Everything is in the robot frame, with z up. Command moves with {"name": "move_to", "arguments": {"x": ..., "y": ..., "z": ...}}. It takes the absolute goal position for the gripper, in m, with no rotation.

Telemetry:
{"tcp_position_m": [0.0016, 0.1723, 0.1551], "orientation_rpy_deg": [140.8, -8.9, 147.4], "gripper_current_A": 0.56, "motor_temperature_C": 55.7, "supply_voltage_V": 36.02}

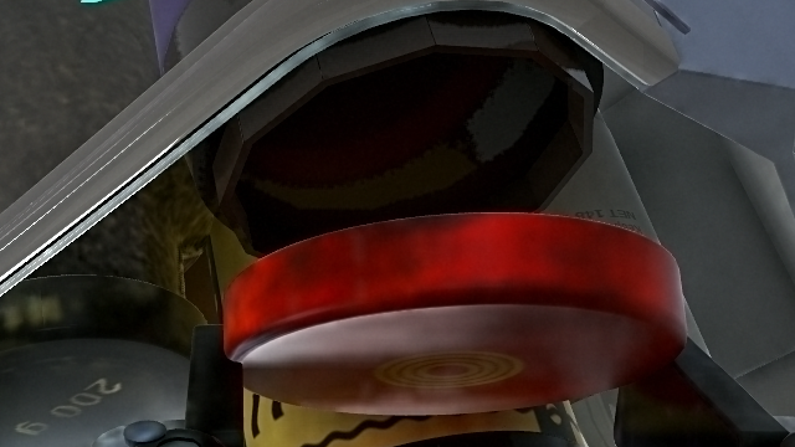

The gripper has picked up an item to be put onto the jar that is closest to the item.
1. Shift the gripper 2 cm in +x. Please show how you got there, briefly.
Now at [0.0016, 0.1723, 0.1551]
Move by [0.0200, 0.0000, 0.0000]
x: 0.0016 + 0.0200 = 0.0216
y: 0.1723 + 0.0000 = 0.1723
z: 0.1551 + 0.0000 = 0.1551
So: {"name": "move_to", "arguments": {"x": 0.0216, "y": 0.1723, "z": 0.1551}}
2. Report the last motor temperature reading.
55.7 C
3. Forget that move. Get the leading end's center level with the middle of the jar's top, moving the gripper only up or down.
{"name": "move_to", "arguments": {"x": 0.0016, "y": 0.1723, "z": 0.1369}}
